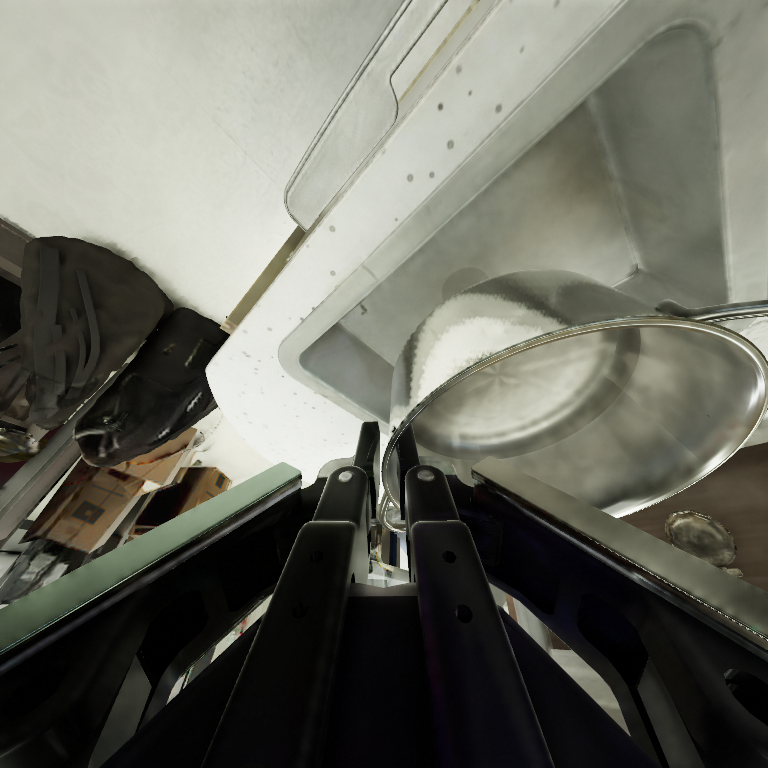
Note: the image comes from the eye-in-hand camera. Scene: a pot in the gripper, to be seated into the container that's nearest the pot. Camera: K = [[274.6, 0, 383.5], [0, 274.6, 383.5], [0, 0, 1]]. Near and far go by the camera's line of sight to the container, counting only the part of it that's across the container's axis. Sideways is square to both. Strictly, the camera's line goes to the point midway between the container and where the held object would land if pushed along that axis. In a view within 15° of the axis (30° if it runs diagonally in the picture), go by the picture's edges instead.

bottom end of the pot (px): (497, 373)
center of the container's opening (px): (486, 346)
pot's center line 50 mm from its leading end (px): (535, 447)
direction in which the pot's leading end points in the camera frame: [-0.01, -0.65, 0.76]
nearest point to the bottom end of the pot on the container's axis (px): (497, 383)
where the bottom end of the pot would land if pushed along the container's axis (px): (485, 336)
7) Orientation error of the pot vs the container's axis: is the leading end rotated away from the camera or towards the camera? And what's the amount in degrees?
away, 5°
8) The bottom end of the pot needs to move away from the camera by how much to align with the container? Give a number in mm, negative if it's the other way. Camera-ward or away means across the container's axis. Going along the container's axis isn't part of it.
8.8
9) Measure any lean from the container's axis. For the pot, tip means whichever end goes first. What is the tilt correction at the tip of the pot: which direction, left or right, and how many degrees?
Right, 6°
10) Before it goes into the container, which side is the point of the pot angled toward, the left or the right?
It's angled toward the left.
